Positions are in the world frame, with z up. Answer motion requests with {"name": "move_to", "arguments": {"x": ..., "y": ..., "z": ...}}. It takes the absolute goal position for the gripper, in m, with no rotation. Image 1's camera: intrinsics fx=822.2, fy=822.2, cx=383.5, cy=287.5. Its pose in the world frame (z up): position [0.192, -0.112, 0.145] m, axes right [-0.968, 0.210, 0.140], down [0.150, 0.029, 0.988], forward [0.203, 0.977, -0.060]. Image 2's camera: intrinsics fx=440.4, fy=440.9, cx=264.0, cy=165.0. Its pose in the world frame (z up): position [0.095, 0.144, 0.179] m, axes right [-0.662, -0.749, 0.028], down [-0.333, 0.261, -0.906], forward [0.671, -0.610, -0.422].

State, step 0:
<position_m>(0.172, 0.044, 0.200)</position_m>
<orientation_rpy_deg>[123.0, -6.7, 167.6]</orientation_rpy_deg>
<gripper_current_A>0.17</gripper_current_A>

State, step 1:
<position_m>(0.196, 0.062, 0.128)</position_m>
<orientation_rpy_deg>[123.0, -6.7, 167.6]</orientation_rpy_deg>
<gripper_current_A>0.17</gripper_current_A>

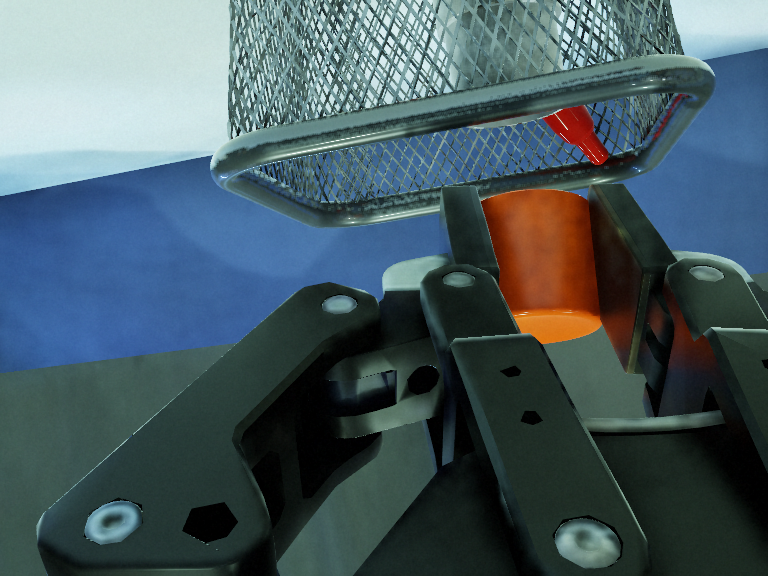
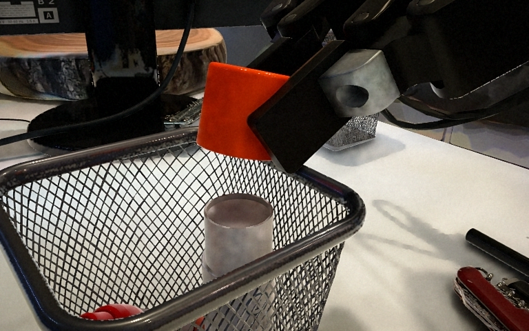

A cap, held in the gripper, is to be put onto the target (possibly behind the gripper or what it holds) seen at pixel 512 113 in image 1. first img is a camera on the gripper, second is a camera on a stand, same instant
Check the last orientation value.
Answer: [123.0, -6.7, 167.6]
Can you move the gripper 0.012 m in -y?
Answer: {"name": "move_to", "arguments": {"x": 0.196, "y": 0.050, "z": 0.128}}
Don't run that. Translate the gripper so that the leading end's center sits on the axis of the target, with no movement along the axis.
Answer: {"name": "move_to", "arguments": {"x": 0.196, "y": 0.062, "z": 0.128}}
